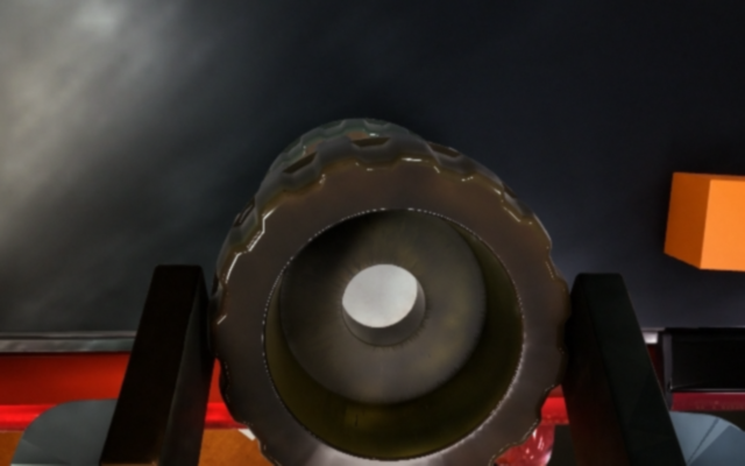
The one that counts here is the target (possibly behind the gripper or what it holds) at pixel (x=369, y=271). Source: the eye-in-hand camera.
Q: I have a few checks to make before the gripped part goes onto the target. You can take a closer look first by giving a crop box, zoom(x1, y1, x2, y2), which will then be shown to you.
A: zoom(150, 10, 580, 440)
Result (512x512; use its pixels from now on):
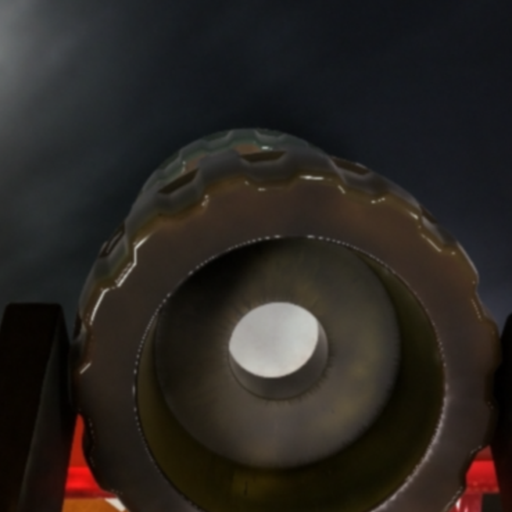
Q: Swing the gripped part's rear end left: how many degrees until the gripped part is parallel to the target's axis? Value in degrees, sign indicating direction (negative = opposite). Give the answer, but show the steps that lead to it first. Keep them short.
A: Leading end at (271, 331)
30 mm back along its center line: (290, 386)
If it were straight, that would be at (289, 386)
The difference has a component of 1.2 px right
At about 7.47 px/mm, that's 1.2 / 7.47 = 0.2 mm
Its rear end leans asin(0.2 / 30) = 0° that way
So: 0
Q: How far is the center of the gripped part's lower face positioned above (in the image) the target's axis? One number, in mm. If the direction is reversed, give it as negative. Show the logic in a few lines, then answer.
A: Leading end at (271, 331), target at (261, 311)
Gap along the axis ≈ 7.9 mm
Pushed straight on, it lands at (268, 320)
Its miss has a component of 9.3 px toward the bottom of the picture
Scale that way ≈ 5.62 px/mm
Offset = 9.3 / 5.62 = 1.7 mm
So: -1.7
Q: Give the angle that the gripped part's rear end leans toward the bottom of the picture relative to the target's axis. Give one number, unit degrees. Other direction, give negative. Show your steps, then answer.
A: Leading end at (271, 331)
30 mm back along its center line: (290, 386)
If it were straight, that would be at (289, 386)
The difference has a component of 0.2 px toward the bottom of the picture
At about 7.21 px/mm, that's 0.2 / 7.21 = 0.0 mm
Its rear end leans asin(0.0 / 30) = 0° that way
So: 0
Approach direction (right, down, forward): [-0.07, -0.17, 0.98]
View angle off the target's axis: 13°
